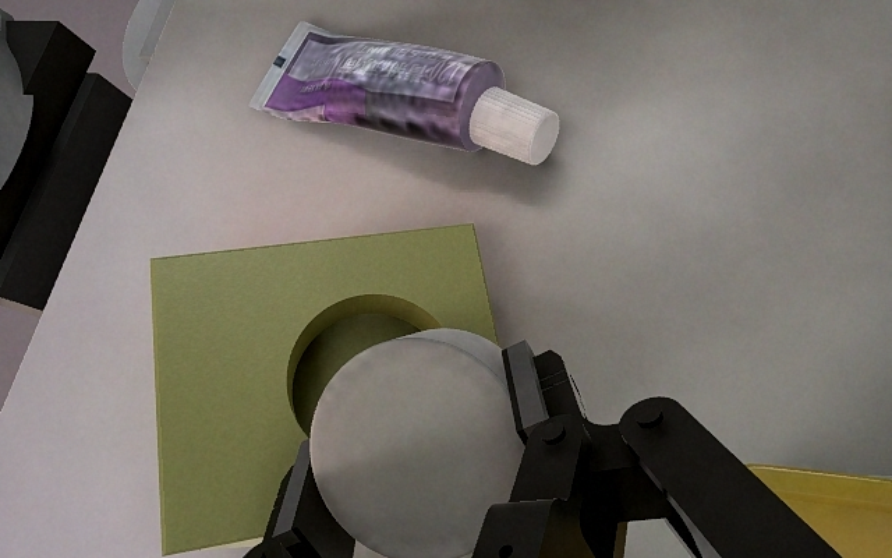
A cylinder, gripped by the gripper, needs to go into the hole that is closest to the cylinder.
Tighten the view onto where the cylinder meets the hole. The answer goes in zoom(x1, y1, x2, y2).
zoom(300, 98, 760, 558)
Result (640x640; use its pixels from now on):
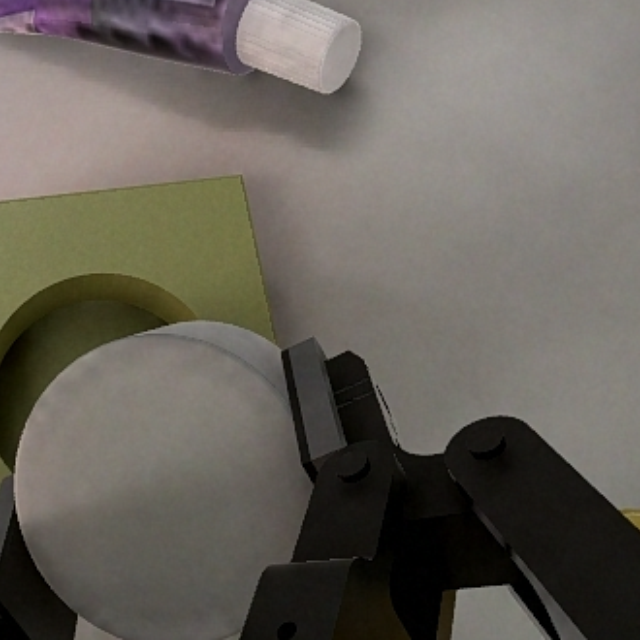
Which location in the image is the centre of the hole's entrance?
(105, 387)
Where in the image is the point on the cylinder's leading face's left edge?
(82, 436)
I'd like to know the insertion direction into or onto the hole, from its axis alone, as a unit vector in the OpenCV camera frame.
[-0.14, 0.34, 0.93]
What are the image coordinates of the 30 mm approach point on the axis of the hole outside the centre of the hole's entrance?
(111, 356)
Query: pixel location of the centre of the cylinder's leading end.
(204, 448)
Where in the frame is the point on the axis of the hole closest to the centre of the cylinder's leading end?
(107, 375)
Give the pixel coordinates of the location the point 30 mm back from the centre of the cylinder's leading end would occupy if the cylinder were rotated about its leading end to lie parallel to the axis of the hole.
(227, 425)
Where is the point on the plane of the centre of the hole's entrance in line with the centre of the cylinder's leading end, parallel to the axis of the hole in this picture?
(196, 456)
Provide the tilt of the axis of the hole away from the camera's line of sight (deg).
12 degrees
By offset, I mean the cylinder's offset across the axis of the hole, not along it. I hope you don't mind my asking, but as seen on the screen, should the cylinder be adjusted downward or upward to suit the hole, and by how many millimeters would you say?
Upward, 15.0 mm
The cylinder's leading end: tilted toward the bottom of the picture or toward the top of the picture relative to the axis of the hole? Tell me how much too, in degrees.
Up, 19 degrees
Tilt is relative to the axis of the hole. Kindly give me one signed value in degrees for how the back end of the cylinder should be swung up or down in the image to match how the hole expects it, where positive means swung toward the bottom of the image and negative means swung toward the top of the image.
-19°
